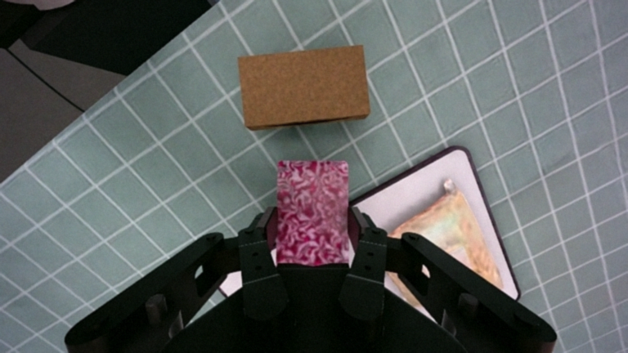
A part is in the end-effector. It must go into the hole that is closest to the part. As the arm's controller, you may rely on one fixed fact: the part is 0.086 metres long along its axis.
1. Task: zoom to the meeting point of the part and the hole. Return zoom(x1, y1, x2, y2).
zoom(210, 70, 440, 300)
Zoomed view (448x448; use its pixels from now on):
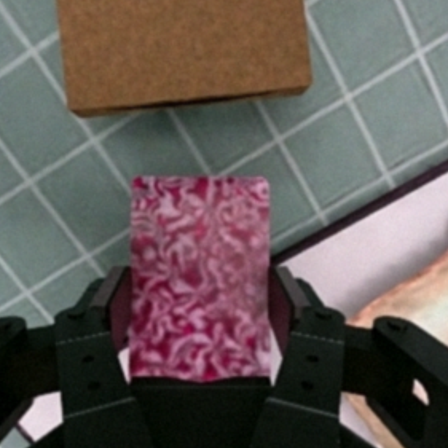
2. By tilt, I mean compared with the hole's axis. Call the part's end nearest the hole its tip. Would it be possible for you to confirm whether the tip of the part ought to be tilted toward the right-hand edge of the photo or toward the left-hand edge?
It ought to be tilted toward the left-hand edge.
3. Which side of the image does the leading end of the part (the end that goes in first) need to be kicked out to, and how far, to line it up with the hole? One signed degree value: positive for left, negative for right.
6°
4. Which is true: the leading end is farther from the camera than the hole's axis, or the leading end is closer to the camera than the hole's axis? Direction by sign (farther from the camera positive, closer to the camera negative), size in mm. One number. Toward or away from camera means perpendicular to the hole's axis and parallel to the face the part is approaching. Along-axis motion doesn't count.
+21.4
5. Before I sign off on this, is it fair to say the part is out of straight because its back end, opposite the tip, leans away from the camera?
No
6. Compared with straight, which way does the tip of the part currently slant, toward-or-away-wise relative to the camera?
Away from the camera
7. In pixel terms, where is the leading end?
x=200, y=176
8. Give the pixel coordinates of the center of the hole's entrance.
x=192, y=102
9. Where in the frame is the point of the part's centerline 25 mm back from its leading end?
x=200, y=237
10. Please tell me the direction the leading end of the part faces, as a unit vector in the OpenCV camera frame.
[0.00, -1.00, 0.09]
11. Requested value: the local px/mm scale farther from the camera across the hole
0.8
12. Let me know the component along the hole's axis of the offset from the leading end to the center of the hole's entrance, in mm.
24.8
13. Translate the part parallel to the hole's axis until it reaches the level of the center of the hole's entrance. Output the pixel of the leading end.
x=193, y=117
